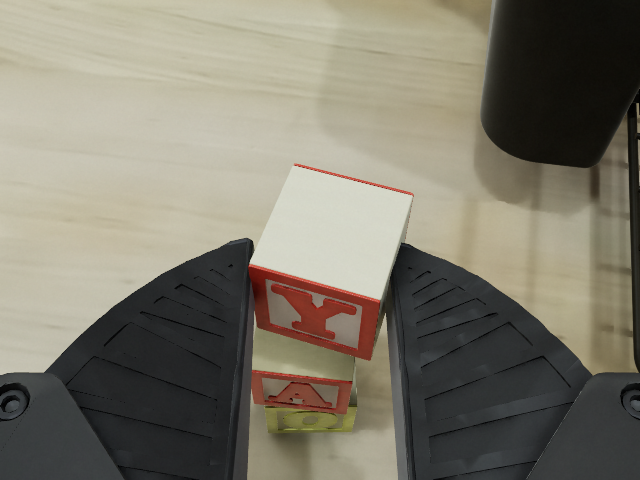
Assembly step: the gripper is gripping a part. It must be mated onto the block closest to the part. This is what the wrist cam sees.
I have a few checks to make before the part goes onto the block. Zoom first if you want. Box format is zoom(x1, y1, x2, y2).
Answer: zoom(160, 200, 420, 460)
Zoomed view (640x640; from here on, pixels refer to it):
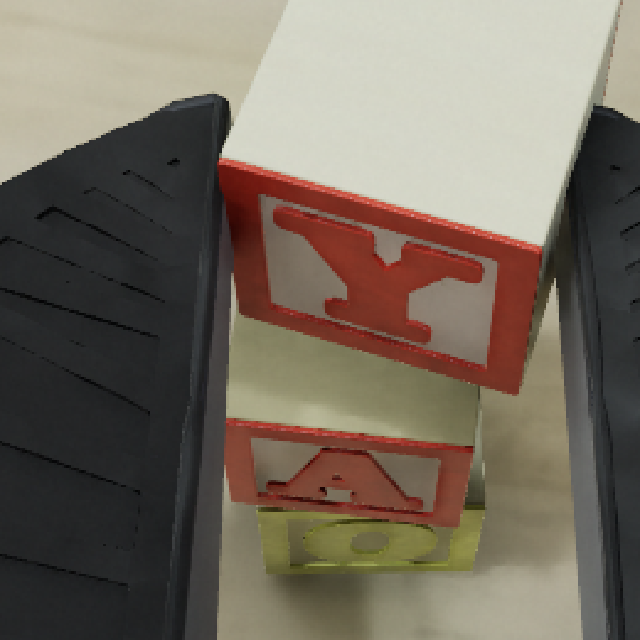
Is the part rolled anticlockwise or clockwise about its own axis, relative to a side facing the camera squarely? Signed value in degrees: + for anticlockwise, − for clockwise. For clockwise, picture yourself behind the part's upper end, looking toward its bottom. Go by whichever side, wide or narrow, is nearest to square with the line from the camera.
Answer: -15.2
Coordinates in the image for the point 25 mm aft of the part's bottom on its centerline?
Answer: (427, 94)
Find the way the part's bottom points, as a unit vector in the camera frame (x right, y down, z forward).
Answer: [-0.01, 0.56, 0.83]
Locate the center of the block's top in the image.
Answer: (361, 314)
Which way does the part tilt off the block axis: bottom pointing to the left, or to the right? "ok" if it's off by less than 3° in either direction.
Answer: ok
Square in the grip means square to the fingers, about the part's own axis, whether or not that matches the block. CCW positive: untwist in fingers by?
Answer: +18.3°
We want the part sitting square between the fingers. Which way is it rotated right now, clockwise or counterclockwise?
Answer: Right now it's rotated clockwise, by 18.3°.
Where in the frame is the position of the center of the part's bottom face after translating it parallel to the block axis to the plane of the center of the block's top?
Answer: (412, 328)
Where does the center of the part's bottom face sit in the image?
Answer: (421, 230)
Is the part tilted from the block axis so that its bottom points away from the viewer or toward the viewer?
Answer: toward
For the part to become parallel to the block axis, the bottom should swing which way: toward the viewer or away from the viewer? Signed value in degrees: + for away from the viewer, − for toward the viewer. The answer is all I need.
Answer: 3.5
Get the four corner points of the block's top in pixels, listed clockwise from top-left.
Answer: (255, 186), (497, 213), (475, 454), (214, 423)
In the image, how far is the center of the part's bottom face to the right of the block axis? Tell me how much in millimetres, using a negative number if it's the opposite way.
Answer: 6.1
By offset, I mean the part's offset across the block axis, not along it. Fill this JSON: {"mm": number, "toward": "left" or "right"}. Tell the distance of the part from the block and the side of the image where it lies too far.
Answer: {"mm": 6.1, "toward": "right"}
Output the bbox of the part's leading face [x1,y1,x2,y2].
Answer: [238, 80, 594, 398]
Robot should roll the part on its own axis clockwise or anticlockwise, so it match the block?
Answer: anticlockwise
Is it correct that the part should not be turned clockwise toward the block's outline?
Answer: Yes
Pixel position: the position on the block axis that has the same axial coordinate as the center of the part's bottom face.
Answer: (363, 214)
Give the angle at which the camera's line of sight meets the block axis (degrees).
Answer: 23.3°
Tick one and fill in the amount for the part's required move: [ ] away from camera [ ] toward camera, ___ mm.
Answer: Away from camera, 1.4 mm
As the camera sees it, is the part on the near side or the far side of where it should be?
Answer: the near side
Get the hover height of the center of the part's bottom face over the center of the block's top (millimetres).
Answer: 26.0 mm
